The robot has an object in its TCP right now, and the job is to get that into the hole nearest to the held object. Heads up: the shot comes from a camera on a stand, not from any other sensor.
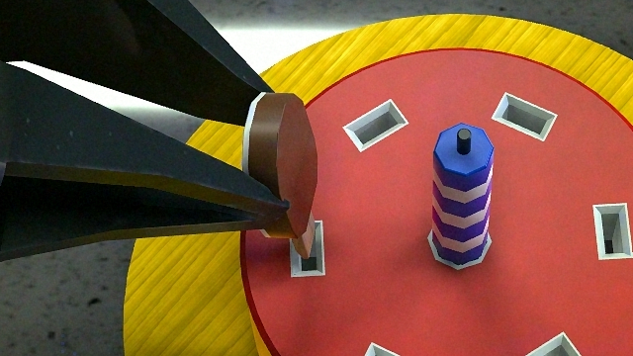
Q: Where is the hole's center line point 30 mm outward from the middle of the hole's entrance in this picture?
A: (300, 197)
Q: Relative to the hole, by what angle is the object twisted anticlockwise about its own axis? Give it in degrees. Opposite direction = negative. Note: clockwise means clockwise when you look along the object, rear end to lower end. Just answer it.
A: -11.9
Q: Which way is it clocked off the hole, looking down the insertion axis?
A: Clockwise
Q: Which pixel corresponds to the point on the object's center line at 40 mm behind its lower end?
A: (273, 142)
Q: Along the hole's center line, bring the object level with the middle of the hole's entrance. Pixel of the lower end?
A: (309, 250)
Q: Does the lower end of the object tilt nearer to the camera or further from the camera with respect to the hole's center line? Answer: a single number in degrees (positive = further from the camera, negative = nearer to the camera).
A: -13.5
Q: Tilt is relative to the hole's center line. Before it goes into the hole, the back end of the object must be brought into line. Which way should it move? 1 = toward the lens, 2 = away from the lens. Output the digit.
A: 1
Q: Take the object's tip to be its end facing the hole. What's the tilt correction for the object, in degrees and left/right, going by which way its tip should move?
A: 7.1° left
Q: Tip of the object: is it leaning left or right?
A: Right.
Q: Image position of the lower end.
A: (308, 246)
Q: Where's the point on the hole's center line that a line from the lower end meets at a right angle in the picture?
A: (306, 244)
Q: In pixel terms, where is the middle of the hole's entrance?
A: (306, 248)
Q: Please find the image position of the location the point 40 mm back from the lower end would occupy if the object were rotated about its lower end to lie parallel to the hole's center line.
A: (300, 175)
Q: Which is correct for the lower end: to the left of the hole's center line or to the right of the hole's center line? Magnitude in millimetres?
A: right, 1 mm
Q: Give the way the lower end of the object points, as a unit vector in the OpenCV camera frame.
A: [0.19, 0.59, 0.78]
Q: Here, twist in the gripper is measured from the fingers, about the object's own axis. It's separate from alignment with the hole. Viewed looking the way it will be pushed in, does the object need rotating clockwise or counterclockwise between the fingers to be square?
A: counterclockwise
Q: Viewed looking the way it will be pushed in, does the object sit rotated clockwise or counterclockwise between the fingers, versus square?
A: clockwise
